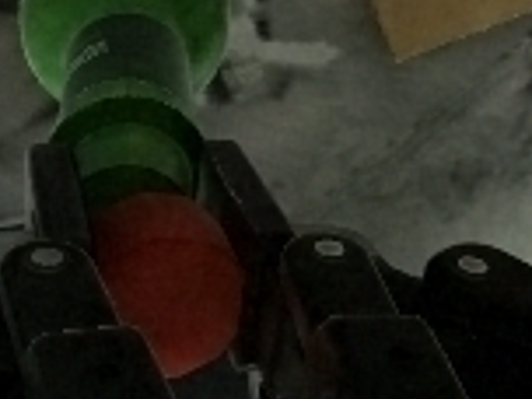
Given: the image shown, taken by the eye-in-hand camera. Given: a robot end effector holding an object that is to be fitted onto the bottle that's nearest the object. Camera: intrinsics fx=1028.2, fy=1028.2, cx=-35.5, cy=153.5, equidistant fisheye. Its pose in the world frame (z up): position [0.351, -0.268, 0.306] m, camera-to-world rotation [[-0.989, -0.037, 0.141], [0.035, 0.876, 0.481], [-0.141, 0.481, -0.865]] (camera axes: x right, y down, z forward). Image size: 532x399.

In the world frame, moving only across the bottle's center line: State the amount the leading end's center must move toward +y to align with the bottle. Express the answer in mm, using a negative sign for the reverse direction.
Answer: -4
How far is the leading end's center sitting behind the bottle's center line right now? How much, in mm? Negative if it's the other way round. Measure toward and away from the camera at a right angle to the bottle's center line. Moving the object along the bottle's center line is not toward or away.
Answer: 4
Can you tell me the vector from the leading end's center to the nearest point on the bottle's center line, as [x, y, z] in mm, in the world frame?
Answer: [3.6, -4.0, 0.0]
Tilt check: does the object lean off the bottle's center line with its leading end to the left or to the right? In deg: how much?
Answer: Left, 10°
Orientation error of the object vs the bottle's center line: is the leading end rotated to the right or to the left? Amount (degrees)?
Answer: Left, 10°
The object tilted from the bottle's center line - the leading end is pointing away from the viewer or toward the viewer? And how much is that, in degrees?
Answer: Away, 6°
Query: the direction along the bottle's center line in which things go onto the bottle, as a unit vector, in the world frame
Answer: [0.00, 0.00, -1.00]
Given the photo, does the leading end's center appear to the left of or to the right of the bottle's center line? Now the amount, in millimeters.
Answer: Right, 3 mm
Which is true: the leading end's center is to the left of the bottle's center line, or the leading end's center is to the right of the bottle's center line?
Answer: Right
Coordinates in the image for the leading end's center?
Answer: (149, 262)
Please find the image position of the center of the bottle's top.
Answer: (126, 223)
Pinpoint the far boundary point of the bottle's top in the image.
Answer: (127, 278)
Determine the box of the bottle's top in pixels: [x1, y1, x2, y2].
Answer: [60, 166, 193, 278]
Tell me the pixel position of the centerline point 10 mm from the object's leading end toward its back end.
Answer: (161, 295)
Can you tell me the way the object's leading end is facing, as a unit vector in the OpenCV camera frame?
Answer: [-0.02, -0.38, 0.92]
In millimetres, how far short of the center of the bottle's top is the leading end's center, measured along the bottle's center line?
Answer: 4 mm
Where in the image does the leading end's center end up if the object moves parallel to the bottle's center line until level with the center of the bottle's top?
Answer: (149, 246)
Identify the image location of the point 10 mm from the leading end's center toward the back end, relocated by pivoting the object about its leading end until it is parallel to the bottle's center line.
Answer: (149, 302)
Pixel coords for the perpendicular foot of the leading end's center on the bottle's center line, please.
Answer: (126, 239)
